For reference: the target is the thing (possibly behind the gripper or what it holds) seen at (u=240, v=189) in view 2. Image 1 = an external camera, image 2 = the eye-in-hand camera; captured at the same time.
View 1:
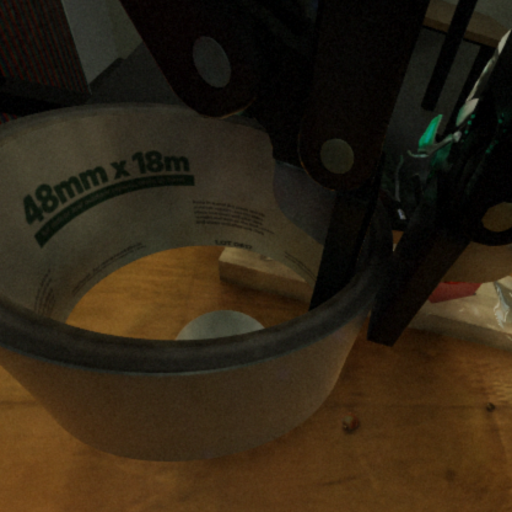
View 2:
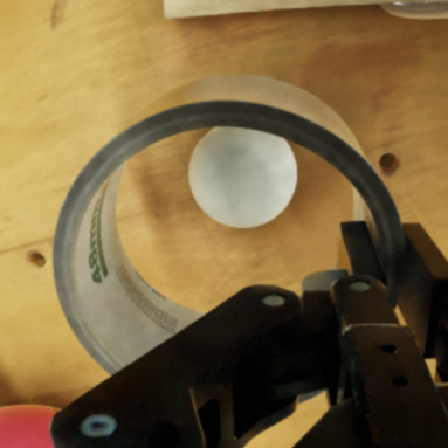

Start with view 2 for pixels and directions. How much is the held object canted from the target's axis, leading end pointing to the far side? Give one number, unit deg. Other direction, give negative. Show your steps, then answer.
If it were straight, the held object would be seen about 20° from end-on
It's seen about 20° from end-on
Its back end leans 20 - 20 = 0°
Answer: 0
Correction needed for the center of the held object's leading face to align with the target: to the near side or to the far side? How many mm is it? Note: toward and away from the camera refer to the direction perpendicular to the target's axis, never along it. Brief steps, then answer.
View 2: leading end at (232, 210), target at (240, 189)
View 1: leading end at (210, 321), target at (223, 331)
Let g be the gap along the axis, d the offset away from view 2's camera, and s the offset to the right in view 2
s ≈ -1.6 mm
In view 2 it looks 7.1 mm out along the axis: 0.31 g + 0.95 d + 0.01 s = 7.1
In view 1 it looks 3.4 mm out along the axis: 0.59 g - 0.66 d - 0.47 s = 3.4
Solving: g = 9.4 mm, d = 4.4 mm
Answer: 4.4 mm to the near side
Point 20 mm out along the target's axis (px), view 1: (221, 294)
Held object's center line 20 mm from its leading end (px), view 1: (205, 279)
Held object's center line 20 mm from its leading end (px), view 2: (228, 233)
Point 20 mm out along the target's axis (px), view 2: (237, 209)
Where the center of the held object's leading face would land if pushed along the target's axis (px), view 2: (233, 201)
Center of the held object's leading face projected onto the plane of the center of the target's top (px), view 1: (212, 338)
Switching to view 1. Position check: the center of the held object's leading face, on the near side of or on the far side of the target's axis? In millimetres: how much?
2.5 mm to the near side
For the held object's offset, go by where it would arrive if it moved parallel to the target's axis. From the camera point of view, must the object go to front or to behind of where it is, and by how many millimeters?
To behind, 2.5 mm
